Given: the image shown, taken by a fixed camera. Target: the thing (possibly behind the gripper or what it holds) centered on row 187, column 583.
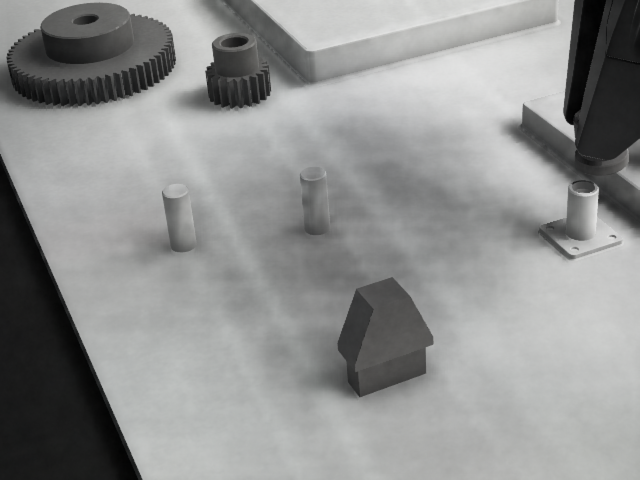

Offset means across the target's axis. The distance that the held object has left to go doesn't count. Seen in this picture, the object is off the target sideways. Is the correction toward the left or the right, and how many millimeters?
Toward the left, 4.5 mm
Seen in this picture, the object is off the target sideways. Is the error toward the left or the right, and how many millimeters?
Toward the right, 4.5 mm
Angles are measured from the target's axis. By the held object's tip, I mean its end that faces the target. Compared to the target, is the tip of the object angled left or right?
Right.
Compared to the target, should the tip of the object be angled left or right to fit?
Left.
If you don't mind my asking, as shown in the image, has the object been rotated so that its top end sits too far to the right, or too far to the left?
Its top end sits 6° too far to the left.
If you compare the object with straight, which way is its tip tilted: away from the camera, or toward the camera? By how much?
Away from the camera, 3 degrees
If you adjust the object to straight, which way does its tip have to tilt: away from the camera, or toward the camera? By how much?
Toward the camera, 3 degrees
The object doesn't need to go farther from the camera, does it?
No, it doesn't.
